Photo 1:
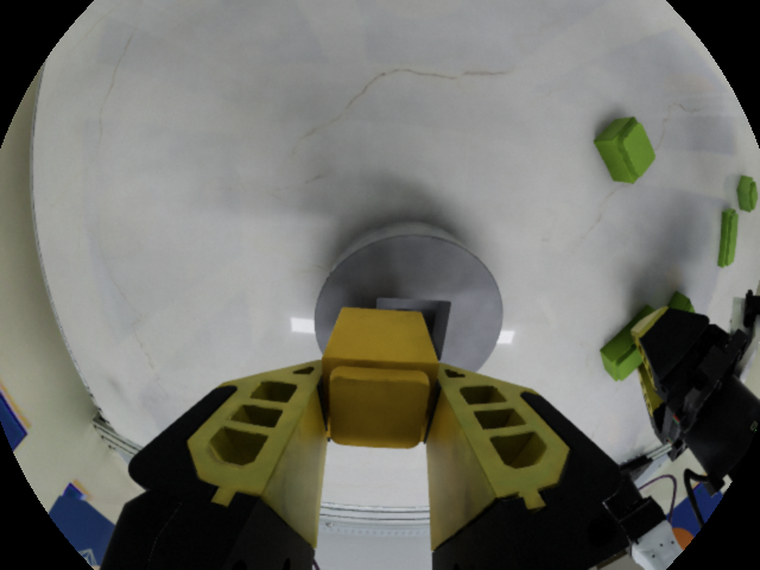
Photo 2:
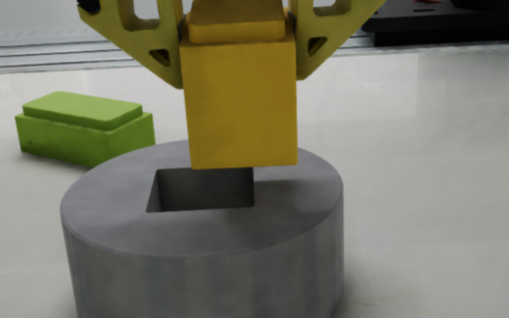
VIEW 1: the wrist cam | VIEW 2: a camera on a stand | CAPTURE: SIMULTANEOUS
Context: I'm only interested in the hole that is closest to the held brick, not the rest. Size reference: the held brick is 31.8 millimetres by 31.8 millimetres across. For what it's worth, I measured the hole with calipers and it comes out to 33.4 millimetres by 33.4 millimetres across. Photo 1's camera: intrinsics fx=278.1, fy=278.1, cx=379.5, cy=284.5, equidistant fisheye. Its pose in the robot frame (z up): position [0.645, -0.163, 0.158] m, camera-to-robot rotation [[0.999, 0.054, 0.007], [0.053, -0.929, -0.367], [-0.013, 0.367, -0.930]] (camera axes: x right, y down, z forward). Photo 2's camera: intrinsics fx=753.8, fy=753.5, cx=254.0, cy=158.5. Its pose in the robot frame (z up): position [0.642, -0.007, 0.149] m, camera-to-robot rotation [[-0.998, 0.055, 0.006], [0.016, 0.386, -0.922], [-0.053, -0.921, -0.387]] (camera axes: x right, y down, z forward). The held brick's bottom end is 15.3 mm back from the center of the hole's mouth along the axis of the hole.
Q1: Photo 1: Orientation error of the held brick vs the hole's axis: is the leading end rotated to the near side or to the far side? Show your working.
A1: If it were straight, the held brick would be seen about 34° from end-on
It's seen about 28° from end-on
Its tail end leans 34 - 28 = 6° to the near side, so its leading end points to the far side
Final answer: far side
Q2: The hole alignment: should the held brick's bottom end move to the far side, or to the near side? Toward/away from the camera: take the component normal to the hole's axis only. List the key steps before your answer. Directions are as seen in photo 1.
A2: Photo 1: leading end at (379, 345), hole at (411, 332)
Photo 2: leading end at (244, 143), hole at (202, 186)
Let g be the gap along the axis, d the offset away from photo 1's camera, and s the offset to the right in photo 1
s ≈ -14.1 mm
In photo 1 it looks 3.3 mm out along the axis: 0.53 g + 0.85 d + 0.09 s = 3.3
In photo 2 it looks 12.5 mm out along the axis: 0.91 g + 0.42 d - 0.02 s = 12.5
Solving: g = 15.4 mm, d = -4.2 mm
Final answer: far side
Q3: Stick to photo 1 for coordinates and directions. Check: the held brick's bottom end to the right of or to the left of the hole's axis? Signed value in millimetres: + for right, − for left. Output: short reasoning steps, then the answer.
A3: Leading end at (379, 345), hole at (411, 332)
Gap along the axis ≈ 15.3 mm
Pushed straight in, it lands at (379, 326)
Its miss has a component of 30.7 px left
Scale that way ≈ 2.17 px/mm
Offset = 30.7 / 2.17 = 14.1 mm
Final answer: -14.1
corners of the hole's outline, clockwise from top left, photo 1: (376, 297), (451, 301), (440, 361), (373, 359)
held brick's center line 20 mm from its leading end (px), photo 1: (378, 372)
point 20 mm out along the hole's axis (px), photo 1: (415, 357)
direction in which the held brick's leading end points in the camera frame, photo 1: [0.01, -0.27, 0.96]
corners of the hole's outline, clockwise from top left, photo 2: (156, 169), (253, 163), (254, 207), (145, 213)
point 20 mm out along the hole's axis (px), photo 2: (197, 129)
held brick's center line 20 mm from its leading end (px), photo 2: (241, 84)
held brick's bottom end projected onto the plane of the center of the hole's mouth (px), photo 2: (247, 187)
